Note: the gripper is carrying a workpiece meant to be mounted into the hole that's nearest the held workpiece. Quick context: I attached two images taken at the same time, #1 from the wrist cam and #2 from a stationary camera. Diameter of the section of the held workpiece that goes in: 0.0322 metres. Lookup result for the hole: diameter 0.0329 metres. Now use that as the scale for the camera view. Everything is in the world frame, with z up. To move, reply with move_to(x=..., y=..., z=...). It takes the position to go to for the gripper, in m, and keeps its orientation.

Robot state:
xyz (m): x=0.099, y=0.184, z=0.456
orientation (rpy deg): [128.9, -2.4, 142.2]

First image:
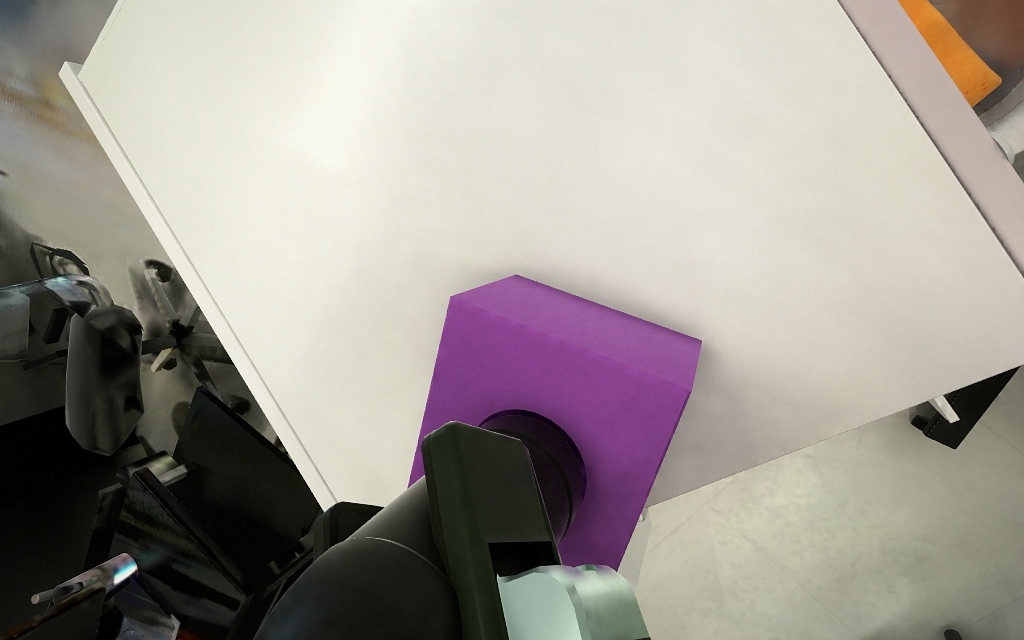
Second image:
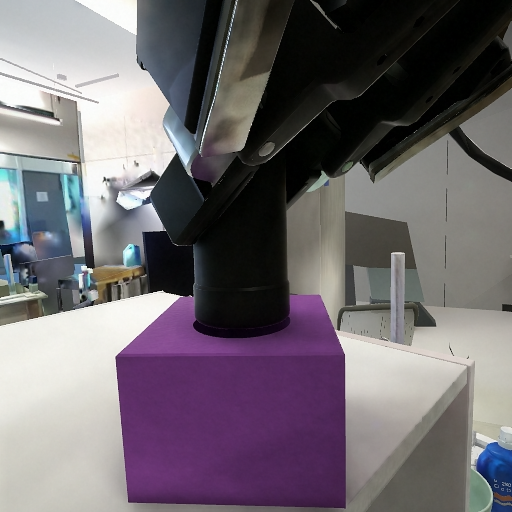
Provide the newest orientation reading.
[128.9, -2.4, 142.2]
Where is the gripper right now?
x=0.099, y=0.184, z=0.456
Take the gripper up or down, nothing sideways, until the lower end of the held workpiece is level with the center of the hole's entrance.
move_to(x=0.099, y=0.184, z=0.455)
